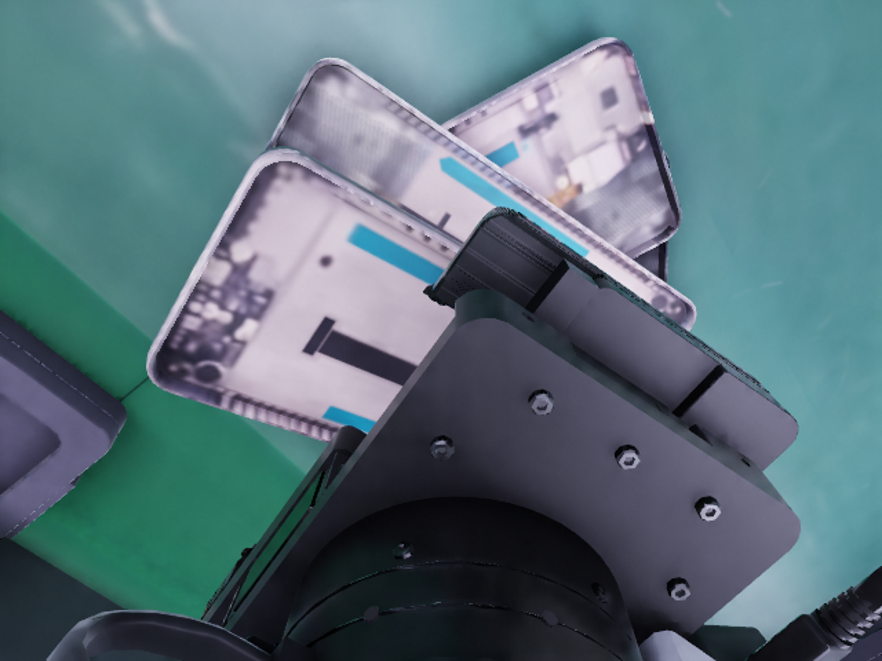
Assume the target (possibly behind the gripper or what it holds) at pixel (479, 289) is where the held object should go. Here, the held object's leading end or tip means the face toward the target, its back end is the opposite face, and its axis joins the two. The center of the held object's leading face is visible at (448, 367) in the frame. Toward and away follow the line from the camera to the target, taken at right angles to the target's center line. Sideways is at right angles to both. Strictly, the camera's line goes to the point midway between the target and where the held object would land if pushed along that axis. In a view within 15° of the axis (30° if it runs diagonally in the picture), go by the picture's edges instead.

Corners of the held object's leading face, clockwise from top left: (268, 129), (676, 368), (550, 502), (138, 365)
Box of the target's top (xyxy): [202, 42, 707, 459]
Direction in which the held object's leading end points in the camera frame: [-0.26, -0.54, 0.80]
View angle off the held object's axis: 40 deg
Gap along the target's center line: 22 mm
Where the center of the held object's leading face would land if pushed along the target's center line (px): (437, 340)
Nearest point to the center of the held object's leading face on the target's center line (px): (494, 312)
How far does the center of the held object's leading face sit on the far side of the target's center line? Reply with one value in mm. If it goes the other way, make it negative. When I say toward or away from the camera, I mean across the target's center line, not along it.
+10
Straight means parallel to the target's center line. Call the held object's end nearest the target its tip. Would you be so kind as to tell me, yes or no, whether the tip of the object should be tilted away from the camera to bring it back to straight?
Yes
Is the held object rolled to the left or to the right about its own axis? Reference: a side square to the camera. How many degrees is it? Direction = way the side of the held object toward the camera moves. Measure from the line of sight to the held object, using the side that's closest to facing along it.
Left, 34 deg
